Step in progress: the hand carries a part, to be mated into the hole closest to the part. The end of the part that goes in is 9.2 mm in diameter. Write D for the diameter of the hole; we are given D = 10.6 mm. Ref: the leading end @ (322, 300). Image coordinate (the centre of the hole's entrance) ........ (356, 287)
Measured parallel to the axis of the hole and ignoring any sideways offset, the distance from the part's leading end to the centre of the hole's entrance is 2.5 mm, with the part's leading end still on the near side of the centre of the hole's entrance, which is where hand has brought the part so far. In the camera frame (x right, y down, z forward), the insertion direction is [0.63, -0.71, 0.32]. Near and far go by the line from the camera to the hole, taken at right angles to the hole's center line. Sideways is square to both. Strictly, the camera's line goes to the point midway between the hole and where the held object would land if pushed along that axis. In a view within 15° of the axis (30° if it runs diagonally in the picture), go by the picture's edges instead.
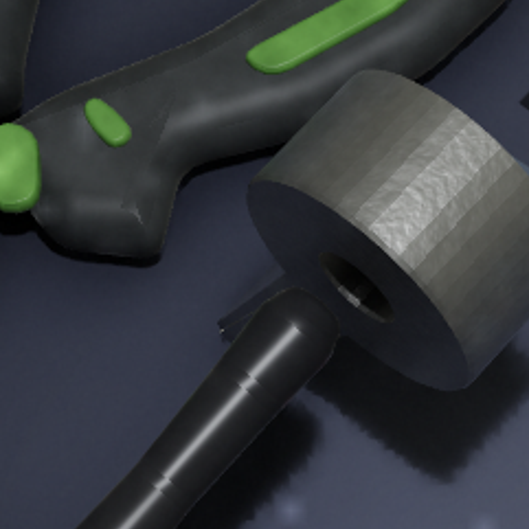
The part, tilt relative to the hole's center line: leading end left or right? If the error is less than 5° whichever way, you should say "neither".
neither
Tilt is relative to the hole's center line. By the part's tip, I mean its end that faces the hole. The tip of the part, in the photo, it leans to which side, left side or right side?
left
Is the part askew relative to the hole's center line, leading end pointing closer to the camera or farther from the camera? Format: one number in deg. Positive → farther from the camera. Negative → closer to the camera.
-5.1
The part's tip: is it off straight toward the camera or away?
Toward, by 5.1°.
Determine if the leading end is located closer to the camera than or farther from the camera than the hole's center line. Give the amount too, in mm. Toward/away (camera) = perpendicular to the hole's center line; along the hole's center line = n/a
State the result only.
4 mm farther
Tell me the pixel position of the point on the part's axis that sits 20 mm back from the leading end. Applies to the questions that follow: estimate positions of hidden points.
(202, 440)
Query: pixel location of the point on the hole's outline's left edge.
(319, 253)
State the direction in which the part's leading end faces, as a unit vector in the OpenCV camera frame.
[0.62, -0.75, 0.23]
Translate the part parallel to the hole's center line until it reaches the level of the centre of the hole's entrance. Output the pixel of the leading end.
(337, 284)
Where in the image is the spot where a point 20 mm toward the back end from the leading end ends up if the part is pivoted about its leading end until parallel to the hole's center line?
(197, 432)
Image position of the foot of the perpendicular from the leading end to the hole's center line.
(341, 304)
